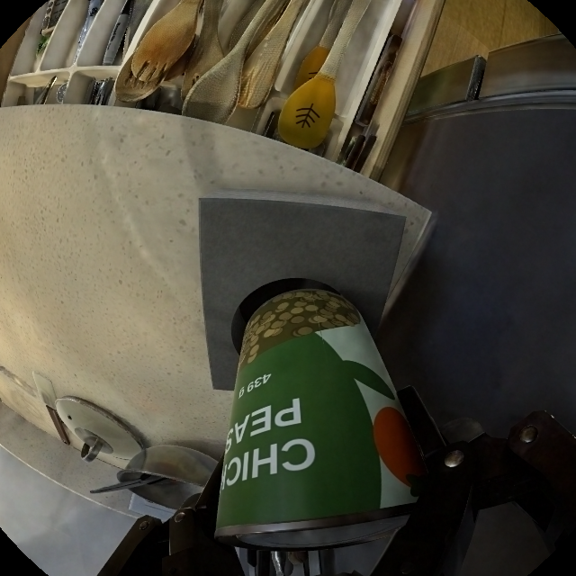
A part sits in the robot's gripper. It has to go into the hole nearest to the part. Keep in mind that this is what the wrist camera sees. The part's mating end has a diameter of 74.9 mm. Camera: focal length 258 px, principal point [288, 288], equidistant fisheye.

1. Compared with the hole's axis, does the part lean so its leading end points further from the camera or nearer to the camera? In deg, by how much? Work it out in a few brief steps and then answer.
Leading end at [305, 342]
50 mm back along its center line: [314, 409]
If it were straight, that would be at [316, 408]
The difference has a component of 0.5 px further from the camera
At about 1.22 px/mm, that's 0.5 / 1.22 = 0.4 mm
Its rear end leans asin(0.4 / 50) = 0° that way
So: 0 deg

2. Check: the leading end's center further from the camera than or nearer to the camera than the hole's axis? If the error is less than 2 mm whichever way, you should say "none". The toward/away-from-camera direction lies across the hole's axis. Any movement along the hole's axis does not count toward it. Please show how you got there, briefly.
Leading end at [305, 342], hole at [293, 335]
Gap along the axis ≈ 2.6 mm
Pushed straight in, it lands at [305, 340]
Its miss has a component of 6.3 px further from the camera
Scale that way ≈ 1.28 px/mm
Offset = 6.3 / 1.28 = 4.9 mm
So: further

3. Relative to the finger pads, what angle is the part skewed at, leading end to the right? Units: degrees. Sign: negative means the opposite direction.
1

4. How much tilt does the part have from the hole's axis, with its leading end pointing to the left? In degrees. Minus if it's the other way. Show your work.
Leading end at [305, 342]
50 mm back along its center line: [314, 409]
If it were straight, that would be at [316, 408]
The difference has a component of 2.5 px to the left
At about 2.17 px/mm, that's 2.5 / 2.17 = 1.2 mm
Its rear end leans asin(1.2 / 50) = 1° that way, so its leading end points to the right
So: -1

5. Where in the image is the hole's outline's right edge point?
[355, 325]

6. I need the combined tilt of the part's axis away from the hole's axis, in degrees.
1 deg
